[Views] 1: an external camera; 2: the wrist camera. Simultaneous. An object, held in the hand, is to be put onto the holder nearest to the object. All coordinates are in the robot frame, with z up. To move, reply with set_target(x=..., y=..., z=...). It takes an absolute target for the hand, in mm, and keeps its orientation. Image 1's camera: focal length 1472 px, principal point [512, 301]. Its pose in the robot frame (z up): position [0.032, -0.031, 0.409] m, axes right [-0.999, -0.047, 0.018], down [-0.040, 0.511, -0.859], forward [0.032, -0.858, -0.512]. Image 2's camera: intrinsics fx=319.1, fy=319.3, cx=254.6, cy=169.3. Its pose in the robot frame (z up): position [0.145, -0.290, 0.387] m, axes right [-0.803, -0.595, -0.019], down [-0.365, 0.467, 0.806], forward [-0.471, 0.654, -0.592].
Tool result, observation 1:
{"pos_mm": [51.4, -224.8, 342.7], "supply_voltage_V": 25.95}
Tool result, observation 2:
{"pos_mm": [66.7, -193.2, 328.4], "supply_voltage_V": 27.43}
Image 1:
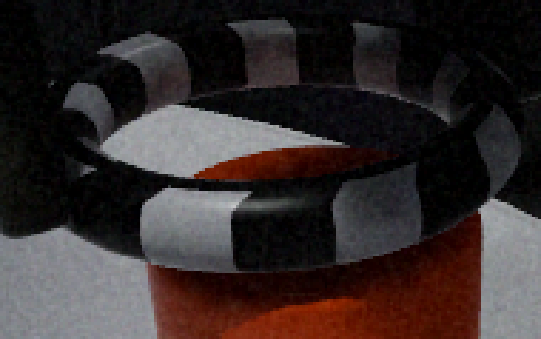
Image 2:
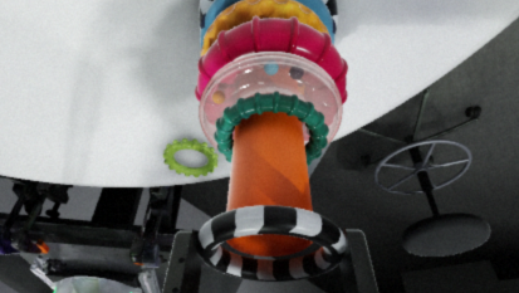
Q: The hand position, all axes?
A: [66.7, -193.2, 328.4]
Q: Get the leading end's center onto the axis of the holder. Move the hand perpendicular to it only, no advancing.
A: set_target(x=61.0, y=-186.0, z=328.4)
